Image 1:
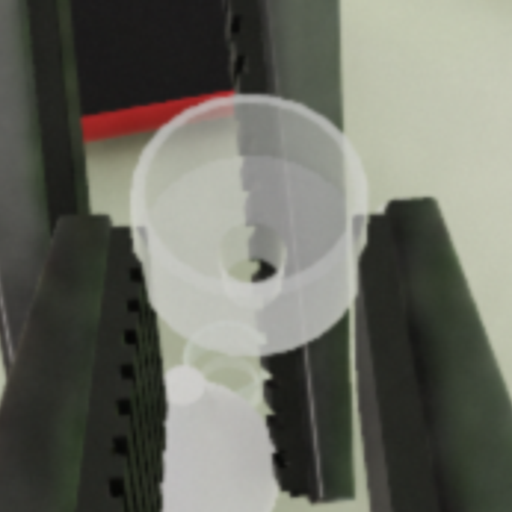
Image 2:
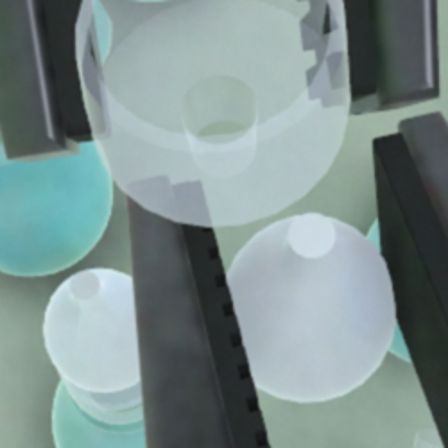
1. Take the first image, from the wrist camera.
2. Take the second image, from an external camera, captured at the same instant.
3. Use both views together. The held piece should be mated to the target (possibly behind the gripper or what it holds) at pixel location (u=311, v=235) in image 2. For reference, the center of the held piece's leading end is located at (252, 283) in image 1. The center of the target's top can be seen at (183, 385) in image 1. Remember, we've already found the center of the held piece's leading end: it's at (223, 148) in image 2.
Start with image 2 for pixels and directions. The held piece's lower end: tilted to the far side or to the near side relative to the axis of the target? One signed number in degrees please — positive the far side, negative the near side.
-4.6
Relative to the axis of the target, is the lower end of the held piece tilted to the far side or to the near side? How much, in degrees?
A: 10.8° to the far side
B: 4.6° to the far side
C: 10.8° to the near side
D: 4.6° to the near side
D
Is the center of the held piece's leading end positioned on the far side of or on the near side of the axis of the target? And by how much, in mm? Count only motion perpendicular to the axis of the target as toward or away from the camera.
Near side, 0.4 mm
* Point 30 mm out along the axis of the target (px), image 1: (162, 227)
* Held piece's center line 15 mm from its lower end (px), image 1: (250, 202)
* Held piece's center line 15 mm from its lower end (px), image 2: (211, 43)
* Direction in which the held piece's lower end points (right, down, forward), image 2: [0.07, 0.26, 0.96]
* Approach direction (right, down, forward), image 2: [0.06, 0.18, 0.98]
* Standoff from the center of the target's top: 20.9 mm
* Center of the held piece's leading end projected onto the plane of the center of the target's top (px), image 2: (233, 242)
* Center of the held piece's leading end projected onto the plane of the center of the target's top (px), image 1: (256, 386)
